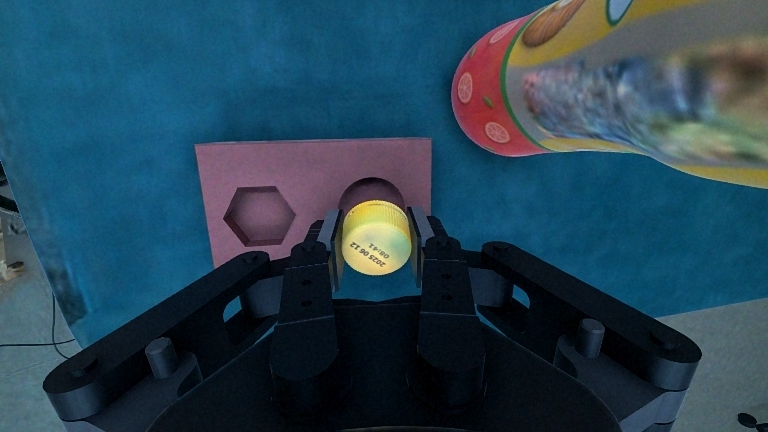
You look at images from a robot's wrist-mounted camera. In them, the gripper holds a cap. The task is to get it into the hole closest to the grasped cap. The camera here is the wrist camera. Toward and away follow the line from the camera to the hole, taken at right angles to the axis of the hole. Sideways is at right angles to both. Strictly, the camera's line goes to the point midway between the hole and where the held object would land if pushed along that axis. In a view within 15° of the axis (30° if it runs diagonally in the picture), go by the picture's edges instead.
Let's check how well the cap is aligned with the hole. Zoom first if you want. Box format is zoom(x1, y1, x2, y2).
zoom(290, 130, 450, 290)
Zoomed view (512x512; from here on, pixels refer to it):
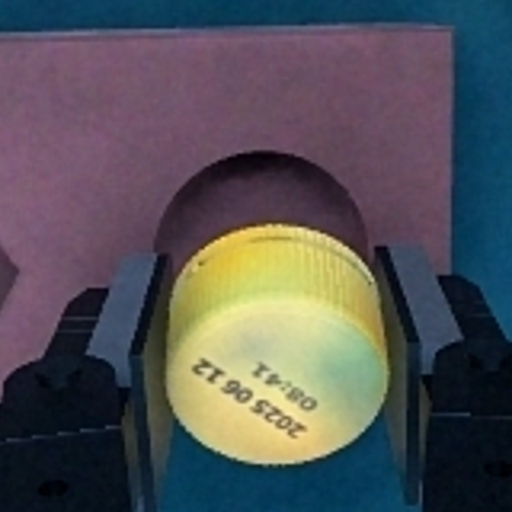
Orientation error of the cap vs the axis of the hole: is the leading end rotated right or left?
Right
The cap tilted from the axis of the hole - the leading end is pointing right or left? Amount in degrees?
Right, 13.2 deg
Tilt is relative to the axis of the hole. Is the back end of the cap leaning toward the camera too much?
No
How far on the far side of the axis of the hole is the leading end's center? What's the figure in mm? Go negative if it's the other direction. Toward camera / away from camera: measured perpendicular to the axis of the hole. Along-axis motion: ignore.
4.0
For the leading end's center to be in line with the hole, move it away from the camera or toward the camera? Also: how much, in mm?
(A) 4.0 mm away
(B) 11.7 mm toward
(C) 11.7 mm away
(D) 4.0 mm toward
D
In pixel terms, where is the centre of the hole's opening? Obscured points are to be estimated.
(262, 258)
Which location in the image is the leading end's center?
(275, 313)
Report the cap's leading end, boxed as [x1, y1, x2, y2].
[169, 223, 380, 393]
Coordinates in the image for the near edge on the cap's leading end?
(230, 232)
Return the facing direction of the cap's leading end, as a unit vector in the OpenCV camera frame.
[-0.04, -0.57, 0.82]
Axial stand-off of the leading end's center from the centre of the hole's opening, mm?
Hard to tell from nearly end-on: roughly 14 to 32 mm. A look from the side would help.
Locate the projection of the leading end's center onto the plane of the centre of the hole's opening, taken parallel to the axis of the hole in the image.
(263, 284)
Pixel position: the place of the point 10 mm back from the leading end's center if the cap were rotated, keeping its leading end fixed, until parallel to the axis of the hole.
(284, 333)
